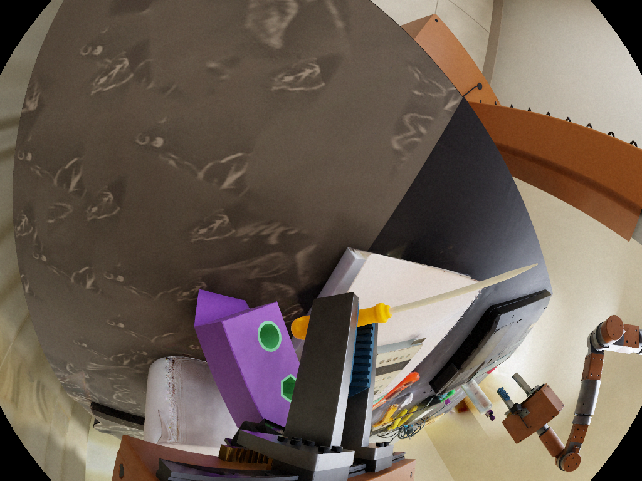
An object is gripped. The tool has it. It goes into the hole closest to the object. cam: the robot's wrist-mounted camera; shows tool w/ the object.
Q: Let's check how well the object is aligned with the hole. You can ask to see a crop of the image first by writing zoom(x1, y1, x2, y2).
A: zoom(220, 280, 320, 380)
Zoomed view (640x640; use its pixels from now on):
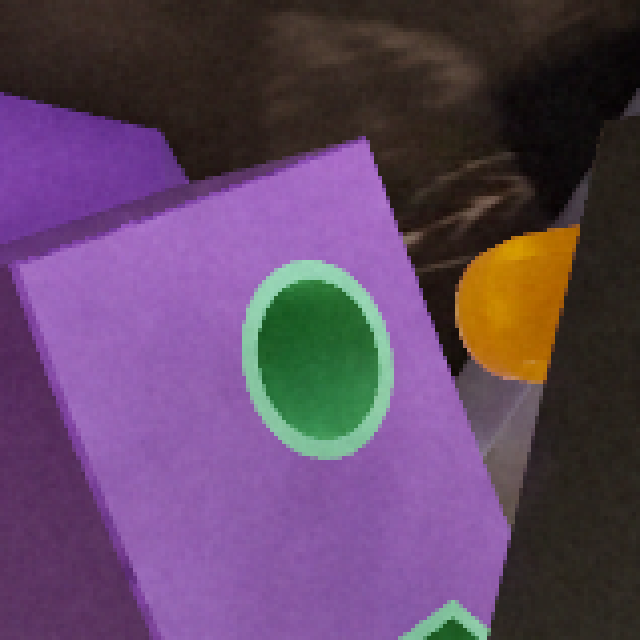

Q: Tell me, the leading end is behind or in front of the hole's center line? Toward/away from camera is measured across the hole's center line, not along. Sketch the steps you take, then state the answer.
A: Leading end at [481, 317], hole at [320, 359]
Gap along the axis ≈ 27.0 mm
Pushed straight in, it lands at [289, 347]
Its miss has a component of 28.7 px toward the viewer
Scale that way ≈ 7.01 px/mm
Offset = 28.7 / 7.01 = 4.1 mm
So: in front

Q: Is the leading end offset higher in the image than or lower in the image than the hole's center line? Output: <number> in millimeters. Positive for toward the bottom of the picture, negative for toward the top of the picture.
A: -1.7

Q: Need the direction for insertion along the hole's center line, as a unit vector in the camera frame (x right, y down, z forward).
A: [-0.80, 0.34, 0.49]

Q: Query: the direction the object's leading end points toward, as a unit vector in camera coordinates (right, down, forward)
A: [-0.83, 0.32, 0.46]

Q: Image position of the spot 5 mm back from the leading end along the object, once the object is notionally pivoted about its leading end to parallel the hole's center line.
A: [521, 310]

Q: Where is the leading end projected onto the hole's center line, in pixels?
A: [512, 330]
